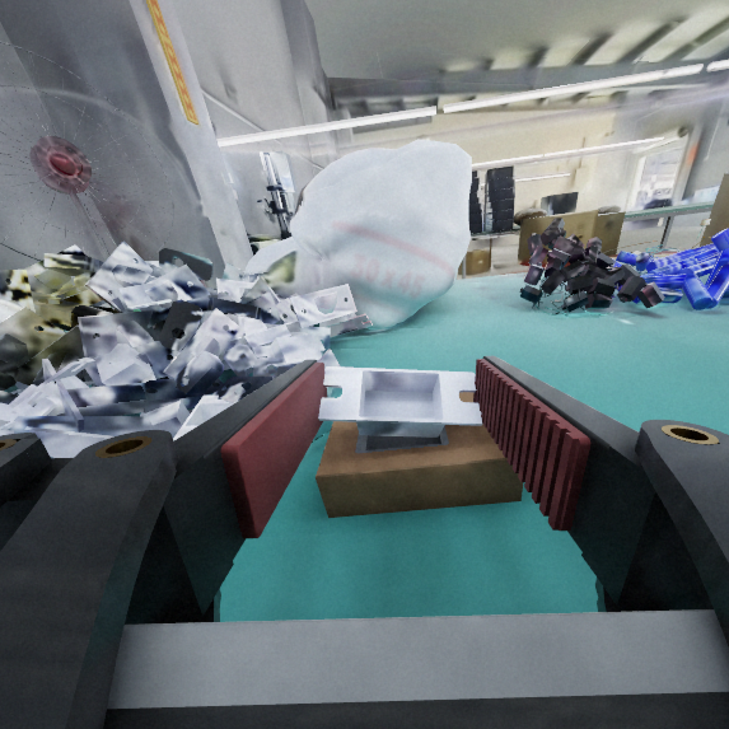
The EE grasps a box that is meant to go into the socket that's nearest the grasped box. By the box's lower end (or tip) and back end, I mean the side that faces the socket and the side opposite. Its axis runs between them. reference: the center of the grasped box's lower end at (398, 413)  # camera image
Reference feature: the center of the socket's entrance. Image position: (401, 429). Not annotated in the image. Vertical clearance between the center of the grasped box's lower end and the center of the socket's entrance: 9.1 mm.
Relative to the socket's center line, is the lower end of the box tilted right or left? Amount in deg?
Left, 8 degrees
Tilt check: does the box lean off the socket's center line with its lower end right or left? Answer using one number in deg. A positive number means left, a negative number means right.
8
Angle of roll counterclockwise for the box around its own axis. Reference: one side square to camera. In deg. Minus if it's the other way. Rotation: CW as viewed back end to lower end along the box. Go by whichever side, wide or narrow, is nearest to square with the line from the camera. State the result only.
6
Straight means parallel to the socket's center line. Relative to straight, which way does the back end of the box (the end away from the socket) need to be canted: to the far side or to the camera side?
Far side
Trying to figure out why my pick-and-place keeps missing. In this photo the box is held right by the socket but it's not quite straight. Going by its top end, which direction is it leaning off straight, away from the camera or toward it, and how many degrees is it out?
Toward the camera, 28°
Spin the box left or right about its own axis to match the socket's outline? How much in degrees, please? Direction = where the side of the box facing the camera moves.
Right, 1 degree
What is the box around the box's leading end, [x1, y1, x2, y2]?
[358, 390, 438, 438]
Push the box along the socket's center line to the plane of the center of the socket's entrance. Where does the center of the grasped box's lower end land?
(401, 430)
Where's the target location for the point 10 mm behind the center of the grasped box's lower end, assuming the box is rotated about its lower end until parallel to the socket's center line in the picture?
(396, 392)
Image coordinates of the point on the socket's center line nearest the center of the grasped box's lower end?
(399, 412)
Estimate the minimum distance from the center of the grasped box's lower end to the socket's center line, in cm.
0.06 cm
